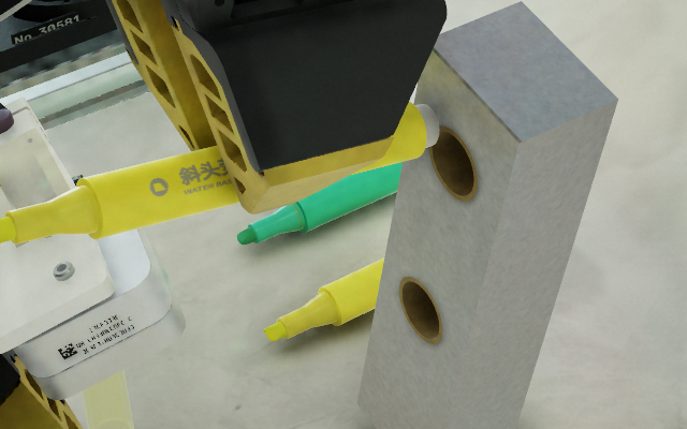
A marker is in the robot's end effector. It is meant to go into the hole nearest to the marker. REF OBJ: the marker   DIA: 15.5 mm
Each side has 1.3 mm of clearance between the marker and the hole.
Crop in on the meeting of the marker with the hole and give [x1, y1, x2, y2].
[300, 0, 560, 260]
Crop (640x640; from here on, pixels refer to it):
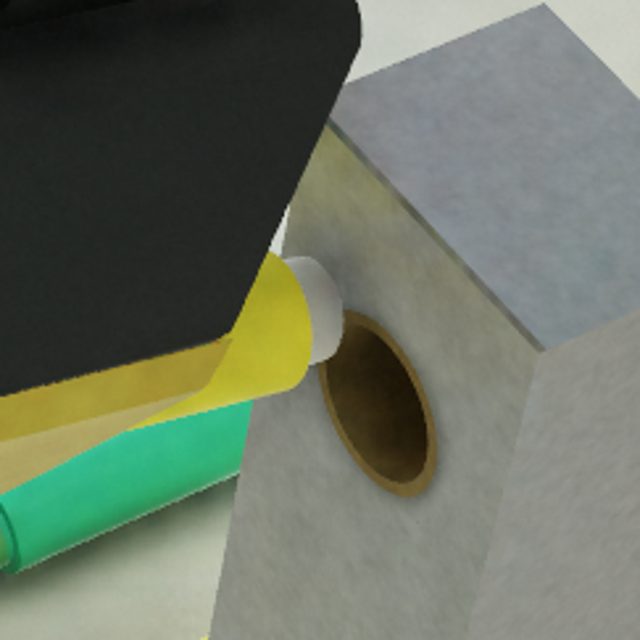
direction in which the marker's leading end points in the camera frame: [0.84, -0.23, 0.49]

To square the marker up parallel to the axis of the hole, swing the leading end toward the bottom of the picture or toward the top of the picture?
up

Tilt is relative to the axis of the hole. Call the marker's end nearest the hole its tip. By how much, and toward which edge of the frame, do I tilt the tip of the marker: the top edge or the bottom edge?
7.8° toward the top edge
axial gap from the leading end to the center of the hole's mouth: 2 mm
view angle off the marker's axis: 57.5 degrees
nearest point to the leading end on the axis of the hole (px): [360, 411]
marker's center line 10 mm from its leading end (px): [237, 327]
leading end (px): [315, 307]

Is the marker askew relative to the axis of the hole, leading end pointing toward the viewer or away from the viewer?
away
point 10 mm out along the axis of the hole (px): [300, 437]
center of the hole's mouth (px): [376, 403]
